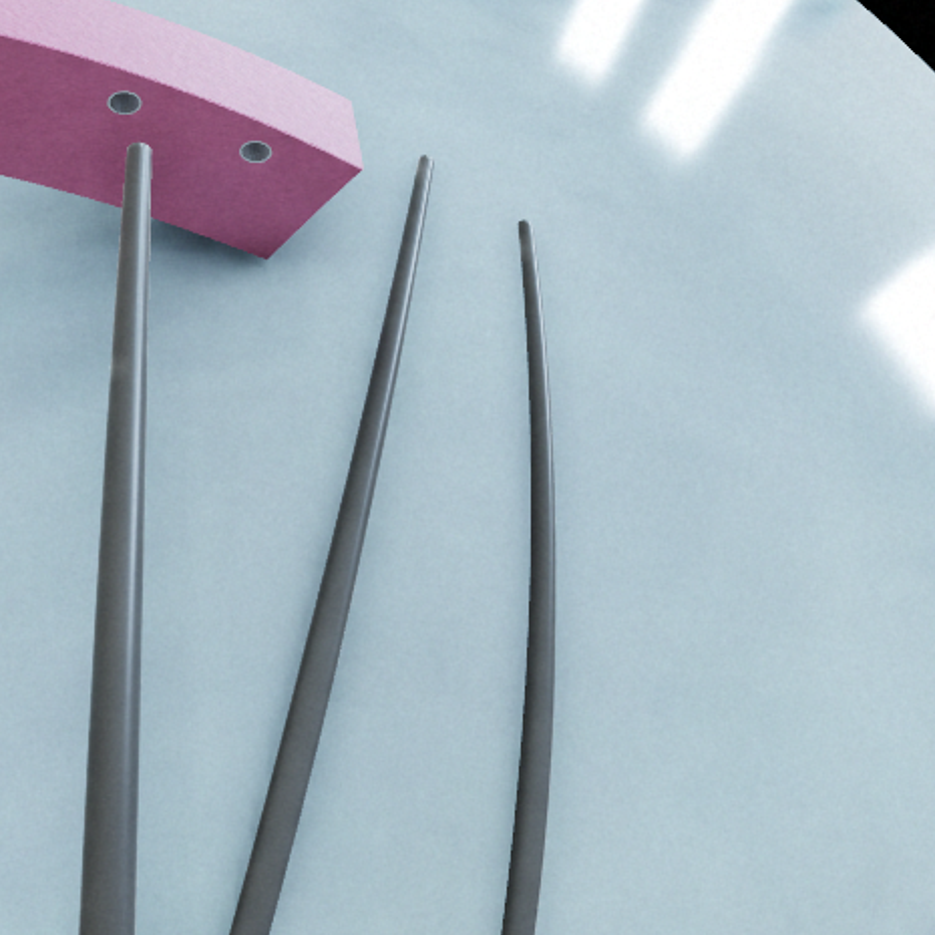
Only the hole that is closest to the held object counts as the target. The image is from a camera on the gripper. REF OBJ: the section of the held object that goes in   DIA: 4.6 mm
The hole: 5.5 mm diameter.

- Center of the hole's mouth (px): x=124, y=103
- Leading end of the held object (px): x=139, y=148
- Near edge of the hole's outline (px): x=125, y=92
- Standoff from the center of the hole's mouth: 1.9 cm
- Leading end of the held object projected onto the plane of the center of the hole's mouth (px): x=141, y=93

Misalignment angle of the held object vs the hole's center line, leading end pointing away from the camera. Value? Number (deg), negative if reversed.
4

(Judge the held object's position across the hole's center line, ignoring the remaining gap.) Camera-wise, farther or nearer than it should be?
Nearer

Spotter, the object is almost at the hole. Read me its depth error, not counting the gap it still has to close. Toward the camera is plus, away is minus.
+3 mm
